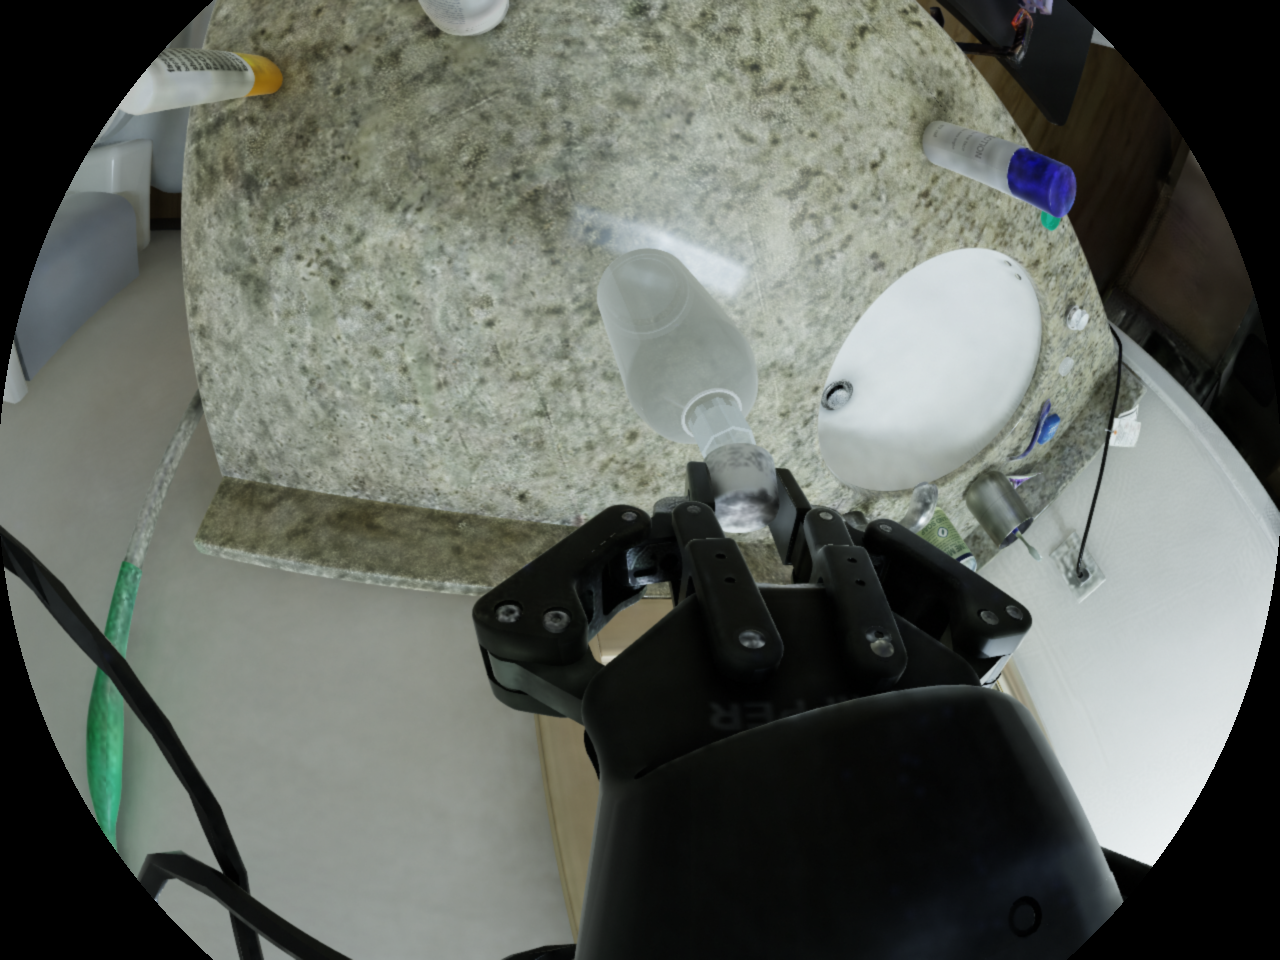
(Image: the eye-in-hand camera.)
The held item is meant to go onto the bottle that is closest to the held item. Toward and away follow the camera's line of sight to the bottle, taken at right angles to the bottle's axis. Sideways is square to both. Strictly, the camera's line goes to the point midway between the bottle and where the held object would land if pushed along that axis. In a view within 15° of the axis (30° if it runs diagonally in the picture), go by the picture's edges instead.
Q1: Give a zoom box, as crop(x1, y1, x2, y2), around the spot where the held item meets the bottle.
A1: crop(650, 400, 790, 540)
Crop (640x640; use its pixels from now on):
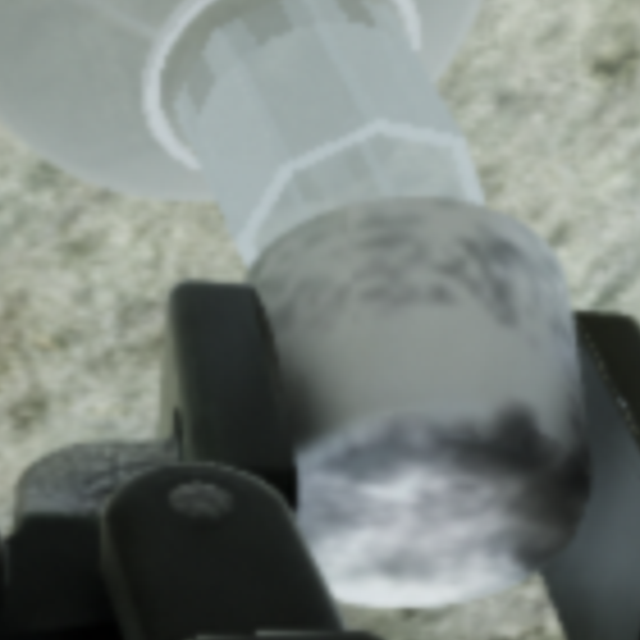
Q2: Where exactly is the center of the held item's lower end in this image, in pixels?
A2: (402, 308)
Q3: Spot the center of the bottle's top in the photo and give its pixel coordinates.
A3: (363, 223)
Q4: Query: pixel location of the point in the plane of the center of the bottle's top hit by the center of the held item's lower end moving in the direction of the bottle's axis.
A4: (370, 243)
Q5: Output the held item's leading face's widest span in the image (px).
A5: 333 px
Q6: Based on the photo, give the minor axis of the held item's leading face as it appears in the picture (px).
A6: 209 px
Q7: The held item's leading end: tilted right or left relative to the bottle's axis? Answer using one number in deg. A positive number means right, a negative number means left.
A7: +17
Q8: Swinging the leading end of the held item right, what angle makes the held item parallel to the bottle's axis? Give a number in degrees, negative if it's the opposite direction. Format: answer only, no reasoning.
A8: -17
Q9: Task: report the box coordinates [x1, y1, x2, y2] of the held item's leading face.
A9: [236, 197, 568, 405]
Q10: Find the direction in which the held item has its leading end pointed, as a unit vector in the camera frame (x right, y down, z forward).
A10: [0.07, -0.80, 0.60]
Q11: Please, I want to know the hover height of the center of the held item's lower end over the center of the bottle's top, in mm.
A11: 8.1 mm
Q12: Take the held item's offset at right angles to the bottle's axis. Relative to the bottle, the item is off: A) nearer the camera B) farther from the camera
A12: B
